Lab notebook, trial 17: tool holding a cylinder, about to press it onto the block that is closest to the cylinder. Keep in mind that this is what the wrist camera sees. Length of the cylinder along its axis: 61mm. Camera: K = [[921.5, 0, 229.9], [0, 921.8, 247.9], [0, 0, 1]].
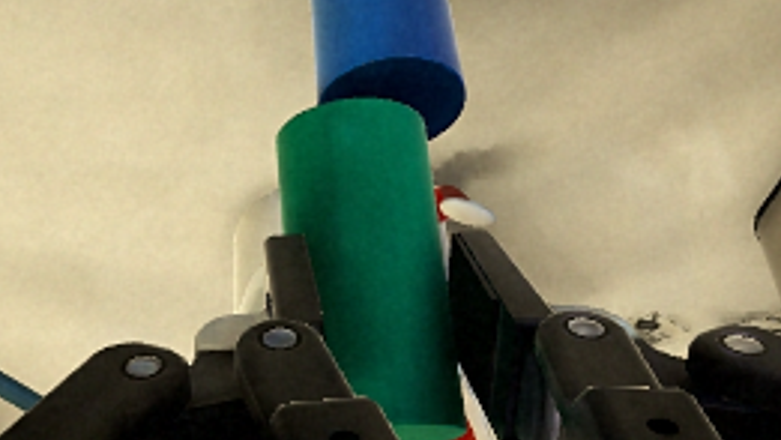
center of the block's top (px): (391, 108)
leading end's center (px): (349, 133)
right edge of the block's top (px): (467, 98)
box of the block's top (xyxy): [317, 56, 466, 152]
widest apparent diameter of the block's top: 150 px
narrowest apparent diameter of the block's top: 95 px
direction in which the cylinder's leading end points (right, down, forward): [-0.05, -0.93, 0.35]
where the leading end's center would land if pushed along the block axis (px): (347, 112)
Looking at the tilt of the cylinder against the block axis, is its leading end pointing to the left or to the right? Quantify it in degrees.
0°
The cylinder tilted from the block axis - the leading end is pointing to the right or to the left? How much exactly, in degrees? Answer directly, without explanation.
0°
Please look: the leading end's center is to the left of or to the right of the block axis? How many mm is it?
8.8 mm left
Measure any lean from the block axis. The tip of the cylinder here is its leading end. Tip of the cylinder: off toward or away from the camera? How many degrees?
Toward, 11°
